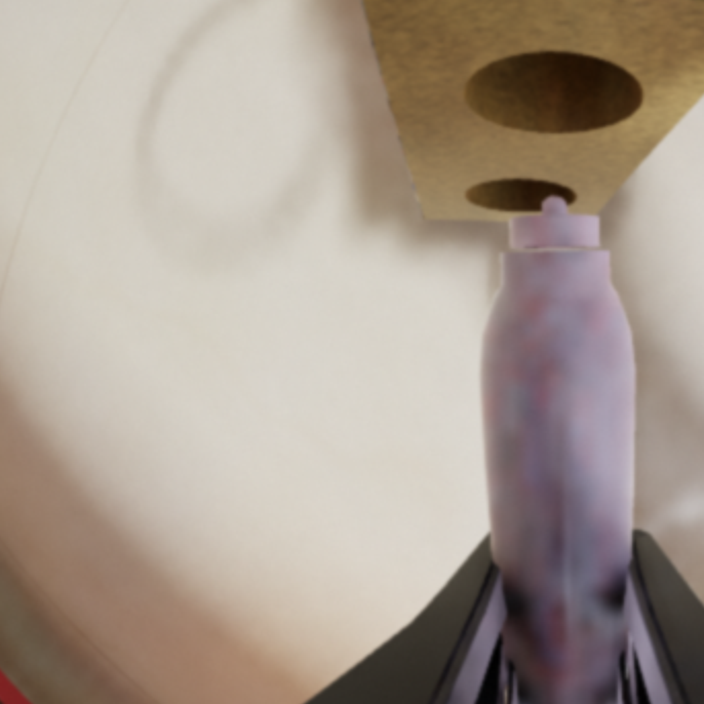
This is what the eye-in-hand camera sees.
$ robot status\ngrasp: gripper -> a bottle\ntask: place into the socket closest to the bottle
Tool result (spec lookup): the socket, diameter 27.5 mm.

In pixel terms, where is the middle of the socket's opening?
(553, 98)
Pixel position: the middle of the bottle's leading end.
(554, 195)
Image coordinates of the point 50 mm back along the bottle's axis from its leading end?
(561, 520)
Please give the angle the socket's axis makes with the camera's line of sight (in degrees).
62°
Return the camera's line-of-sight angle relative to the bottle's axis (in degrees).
84°
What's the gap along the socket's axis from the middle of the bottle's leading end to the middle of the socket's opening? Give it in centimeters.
1.7 cm
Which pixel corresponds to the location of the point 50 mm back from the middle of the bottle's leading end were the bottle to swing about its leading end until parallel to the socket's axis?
(551, 546)
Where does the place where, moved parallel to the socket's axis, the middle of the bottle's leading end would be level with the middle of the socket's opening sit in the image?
(556, 92)
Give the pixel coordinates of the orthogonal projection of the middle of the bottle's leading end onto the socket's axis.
(550, 199)
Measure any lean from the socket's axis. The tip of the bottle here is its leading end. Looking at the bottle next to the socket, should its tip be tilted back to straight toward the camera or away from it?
Its tip should be tilted back away from the camera.
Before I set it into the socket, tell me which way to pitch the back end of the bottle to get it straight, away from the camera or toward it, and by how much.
Toward the camera by 11°
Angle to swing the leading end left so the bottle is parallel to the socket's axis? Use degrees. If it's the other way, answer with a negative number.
-2
